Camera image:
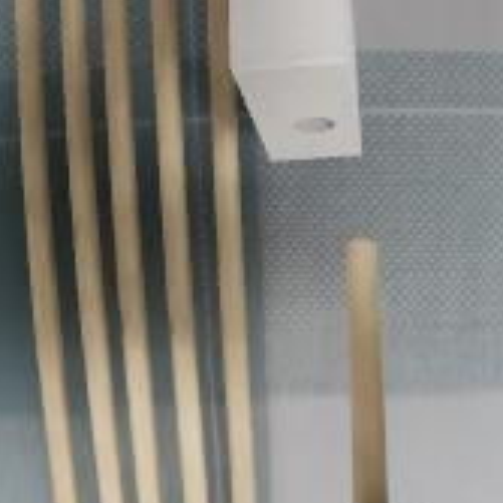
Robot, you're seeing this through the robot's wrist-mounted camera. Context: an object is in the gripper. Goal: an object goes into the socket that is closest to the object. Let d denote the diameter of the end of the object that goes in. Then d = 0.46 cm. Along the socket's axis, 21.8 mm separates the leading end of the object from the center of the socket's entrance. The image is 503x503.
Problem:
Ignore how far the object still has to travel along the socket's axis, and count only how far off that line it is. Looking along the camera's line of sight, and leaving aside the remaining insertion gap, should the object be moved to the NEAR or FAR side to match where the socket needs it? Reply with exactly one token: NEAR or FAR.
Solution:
FAR

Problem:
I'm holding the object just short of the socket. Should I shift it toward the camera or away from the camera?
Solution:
I should shift it away from the camera.

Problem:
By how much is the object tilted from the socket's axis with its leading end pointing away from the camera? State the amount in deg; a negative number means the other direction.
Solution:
-1

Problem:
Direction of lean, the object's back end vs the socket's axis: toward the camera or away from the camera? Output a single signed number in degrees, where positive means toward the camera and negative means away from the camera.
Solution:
-1

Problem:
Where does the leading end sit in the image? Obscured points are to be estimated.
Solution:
(360, 239)

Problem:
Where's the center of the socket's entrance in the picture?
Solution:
(314, 125)

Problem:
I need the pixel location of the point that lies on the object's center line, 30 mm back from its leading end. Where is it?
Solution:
(368, 447)

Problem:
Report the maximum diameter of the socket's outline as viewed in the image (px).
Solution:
41 px

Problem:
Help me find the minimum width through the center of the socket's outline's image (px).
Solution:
15 px

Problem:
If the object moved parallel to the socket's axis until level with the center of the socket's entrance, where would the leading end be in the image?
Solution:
(352, 102)

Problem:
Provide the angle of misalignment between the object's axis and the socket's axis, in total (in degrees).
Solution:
2°
